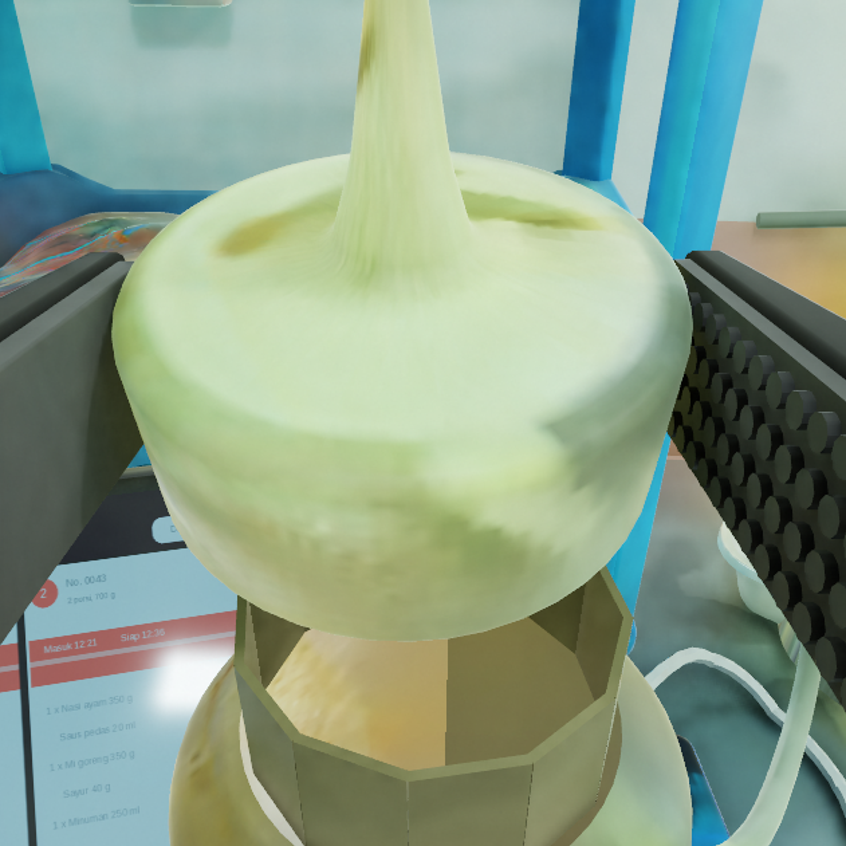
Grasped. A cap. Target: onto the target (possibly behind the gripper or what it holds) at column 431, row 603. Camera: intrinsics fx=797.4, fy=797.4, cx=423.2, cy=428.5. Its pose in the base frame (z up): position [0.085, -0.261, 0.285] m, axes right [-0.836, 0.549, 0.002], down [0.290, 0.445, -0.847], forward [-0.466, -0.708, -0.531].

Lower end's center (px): [407, 433]
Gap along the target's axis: 2.59 cm

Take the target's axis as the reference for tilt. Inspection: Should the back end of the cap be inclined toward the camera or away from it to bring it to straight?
The back end should be inclined 13° away from the camera.

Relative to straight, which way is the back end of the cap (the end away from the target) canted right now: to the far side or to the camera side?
Camera side

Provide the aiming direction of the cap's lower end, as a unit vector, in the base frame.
[-0.12, -0.18, -0.98]
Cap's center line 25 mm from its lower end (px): [403, 277]
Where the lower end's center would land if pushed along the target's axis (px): [408, 576]

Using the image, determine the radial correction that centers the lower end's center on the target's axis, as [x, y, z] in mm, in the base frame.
[0.2, 6.6, 0.0]
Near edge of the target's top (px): [434, 782]

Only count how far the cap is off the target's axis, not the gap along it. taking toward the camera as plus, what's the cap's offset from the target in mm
-5.6 mm

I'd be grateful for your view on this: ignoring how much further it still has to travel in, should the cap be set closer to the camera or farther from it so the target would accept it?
closer

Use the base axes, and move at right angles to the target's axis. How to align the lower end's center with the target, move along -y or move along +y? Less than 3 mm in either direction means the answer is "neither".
+y
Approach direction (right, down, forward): [0.00, 0.85, 0.53]

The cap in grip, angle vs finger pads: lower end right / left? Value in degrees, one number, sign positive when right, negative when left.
0
